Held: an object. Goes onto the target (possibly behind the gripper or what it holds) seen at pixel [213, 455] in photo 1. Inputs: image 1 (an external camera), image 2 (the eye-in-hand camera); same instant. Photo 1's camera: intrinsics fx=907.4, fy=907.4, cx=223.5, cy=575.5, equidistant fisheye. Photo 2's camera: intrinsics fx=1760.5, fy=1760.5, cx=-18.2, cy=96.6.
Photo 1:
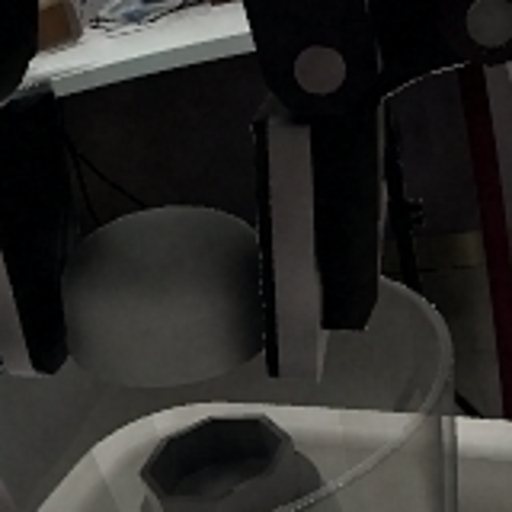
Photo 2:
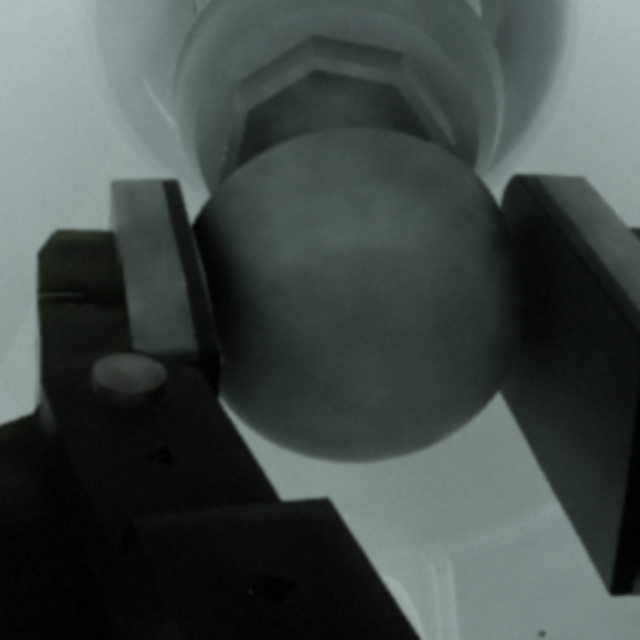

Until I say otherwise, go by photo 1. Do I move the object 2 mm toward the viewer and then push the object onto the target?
No. That move goes the wrong way. Swing the object's tail end 7 deg to the left and 11 deg away from the viewer, pivoting on its leading end. Move the object 2 mm away from the viewer. Then slide it straight on.
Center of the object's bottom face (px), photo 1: (172, 319)
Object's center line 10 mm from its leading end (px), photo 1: (163, 259)
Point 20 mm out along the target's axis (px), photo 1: (179, 346)
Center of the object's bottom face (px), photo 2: (344, 276)
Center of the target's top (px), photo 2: (334, 167)
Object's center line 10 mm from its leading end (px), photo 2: (364, 334)
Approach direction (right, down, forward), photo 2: [0.19, -0.30, 0.93]
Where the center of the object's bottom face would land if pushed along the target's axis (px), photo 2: (343, 182)
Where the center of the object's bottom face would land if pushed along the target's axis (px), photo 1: (217, 461)
